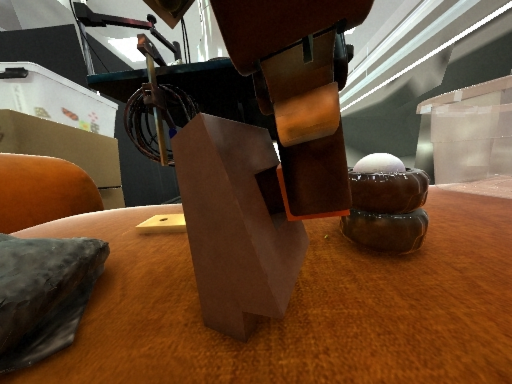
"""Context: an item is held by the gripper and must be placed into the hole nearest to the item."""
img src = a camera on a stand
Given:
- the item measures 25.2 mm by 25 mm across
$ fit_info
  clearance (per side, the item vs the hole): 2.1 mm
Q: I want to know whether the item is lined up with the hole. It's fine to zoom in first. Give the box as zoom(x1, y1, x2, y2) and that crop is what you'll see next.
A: zoom(210, 130, 340, 260)
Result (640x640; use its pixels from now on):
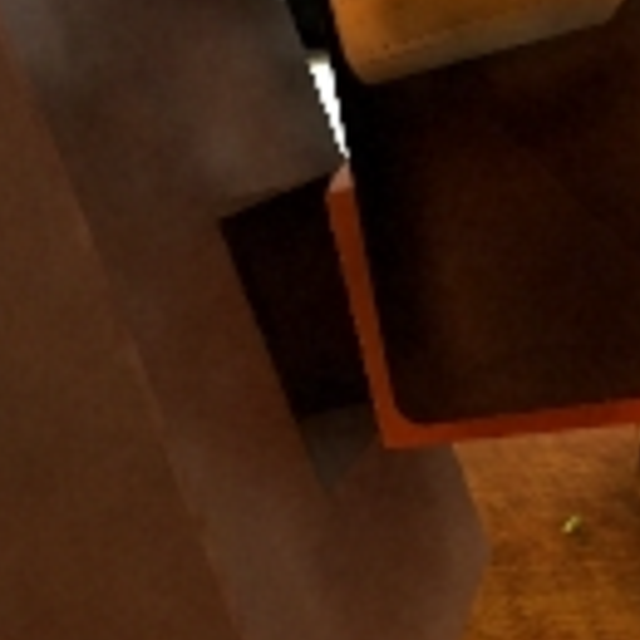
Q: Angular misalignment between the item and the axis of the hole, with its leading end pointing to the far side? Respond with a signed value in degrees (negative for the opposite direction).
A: -13
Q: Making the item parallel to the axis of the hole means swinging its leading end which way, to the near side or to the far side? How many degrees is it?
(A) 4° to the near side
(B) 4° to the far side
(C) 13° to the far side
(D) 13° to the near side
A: C
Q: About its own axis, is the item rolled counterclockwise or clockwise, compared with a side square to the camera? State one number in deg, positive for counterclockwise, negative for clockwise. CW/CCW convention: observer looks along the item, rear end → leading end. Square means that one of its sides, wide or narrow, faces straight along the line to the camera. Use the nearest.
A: 18
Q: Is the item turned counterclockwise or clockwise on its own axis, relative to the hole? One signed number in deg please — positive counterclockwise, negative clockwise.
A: 10
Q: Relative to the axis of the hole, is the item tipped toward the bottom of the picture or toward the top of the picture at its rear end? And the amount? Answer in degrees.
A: 8° down
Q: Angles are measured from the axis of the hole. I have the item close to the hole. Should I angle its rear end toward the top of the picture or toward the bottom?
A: Top
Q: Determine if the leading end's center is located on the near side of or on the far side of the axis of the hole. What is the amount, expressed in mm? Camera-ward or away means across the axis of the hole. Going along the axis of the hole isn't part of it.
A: 0.5 mm to the near side
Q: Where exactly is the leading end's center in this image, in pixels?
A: (367, 281)
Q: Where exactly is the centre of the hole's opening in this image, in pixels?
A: (327, 312)
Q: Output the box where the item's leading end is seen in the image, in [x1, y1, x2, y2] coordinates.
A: [323, 142, 397, 450]
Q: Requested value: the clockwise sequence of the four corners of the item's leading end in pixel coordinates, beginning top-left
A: (354, 142), (397, 342), (384, 450), (323, 193)
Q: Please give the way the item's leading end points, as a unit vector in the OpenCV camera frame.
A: [-0.93, 0.16, 0.33]
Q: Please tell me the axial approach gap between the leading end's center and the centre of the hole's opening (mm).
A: 5.8
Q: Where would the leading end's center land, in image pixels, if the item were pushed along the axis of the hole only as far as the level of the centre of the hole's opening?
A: (319, 297)
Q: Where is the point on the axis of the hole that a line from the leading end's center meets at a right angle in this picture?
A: (375, 297)
